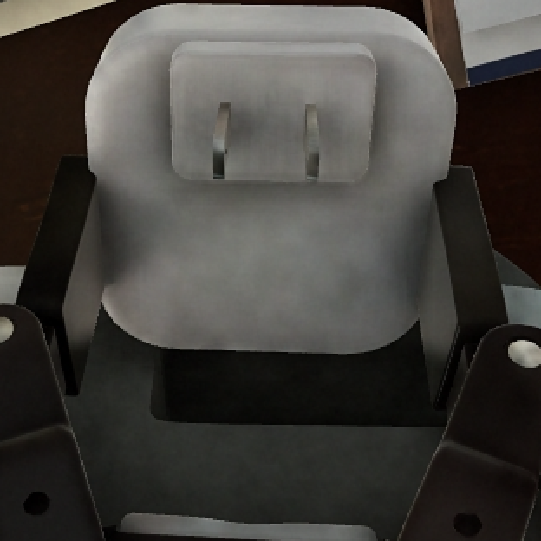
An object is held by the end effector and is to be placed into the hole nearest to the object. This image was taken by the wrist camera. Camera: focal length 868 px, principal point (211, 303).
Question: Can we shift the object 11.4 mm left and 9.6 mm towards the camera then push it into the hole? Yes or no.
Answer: No. That move goes the wrong way. Swing the object's rear end 12° towards the camera, pivoting on its leading end. Move the object 11.4 mm right and 9.6 mm towards the camera. Then slide it straight in.
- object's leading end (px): (257, 323)
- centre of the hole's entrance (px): (314, 375)
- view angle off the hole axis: 38°
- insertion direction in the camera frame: [0.04, 0.68, 0.73]
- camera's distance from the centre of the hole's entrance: 16.8 cm
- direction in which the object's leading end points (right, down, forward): [0.00, 0.82, 0.58]
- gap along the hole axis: 3.5 mm
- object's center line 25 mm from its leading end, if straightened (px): (258, 229)
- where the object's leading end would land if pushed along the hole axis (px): (257, 335)
